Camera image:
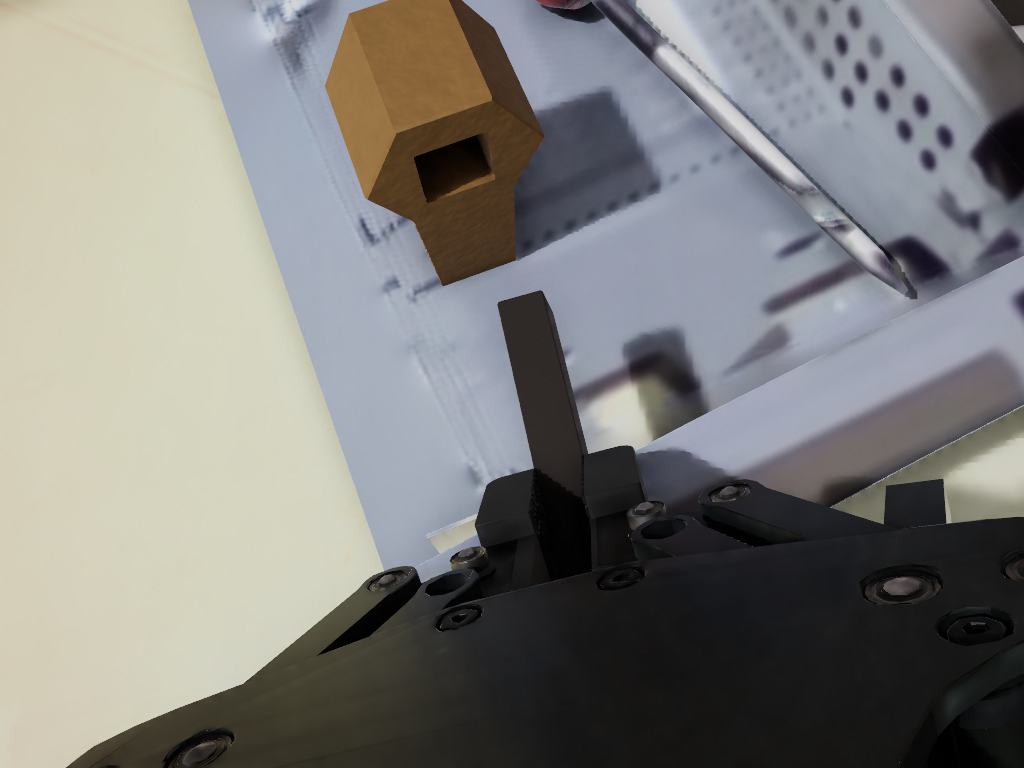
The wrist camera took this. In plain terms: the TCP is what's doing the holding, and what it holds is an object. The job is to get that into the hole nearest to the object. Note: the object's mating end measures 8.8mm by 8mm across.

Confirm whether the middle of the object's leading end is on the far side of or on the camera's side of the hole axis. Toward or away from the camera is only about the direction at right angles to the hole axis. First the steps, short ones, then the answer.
Leading end at [525, 306], hole at [456, 168]
Gap along the axis ≈ 28.7 mm
Pushed straight in, it lands at [469, 172]
Its miss has a component of 8.5 px away from the camera
Scale that way ≈ 3.38 px/mm
Offset = 8.5 / 3.38 = 2.5 mm
Final answer: Far side

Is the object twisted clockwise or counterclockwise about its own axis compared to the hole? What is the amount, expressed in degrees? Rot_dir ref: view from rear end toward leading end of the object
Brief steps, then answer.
Across its leading end, its midline runs from [503, 312] to [547, 299]
Matched to the hole, that would run from [502, 311] to [548, 301]
So it's rolled about 10° counterclockwise
Final answer: 10° counterclockwise

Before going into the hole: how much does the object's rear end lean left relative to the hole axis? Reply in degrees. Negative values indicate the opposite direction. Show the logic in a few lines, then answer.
Leading end at [525, 306]
30 mm back along its center line: [562, 477]
If it were straight, that would be at [593, 468]
The difference has a component of 31.3 px left
At about 6.54 px/mm, that's 31.3 / 6.54 = 4.8 mm
Its rear end leans asin(4.8 / 30) = 9° that way, so its leading end points right
Final answer: 9

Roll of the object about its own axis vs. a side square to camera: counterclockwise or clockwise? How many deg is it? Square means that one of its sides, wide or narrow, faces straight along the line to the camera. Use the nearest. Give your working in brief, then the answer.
Across its leading end, its midline runs from [503, 312] to [547, 299]
Square to the camera, that would run from [502, 311] to [548, 301]
So it's rolled about 8° counterclockwise
Final answer: 8° counterclockwise
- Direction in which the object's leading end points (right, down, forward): [-0.19, -0.90, 0.39]
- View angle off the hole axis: 54°
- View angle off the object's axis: 63°
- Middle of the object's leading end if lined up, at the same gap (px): [511, 304]
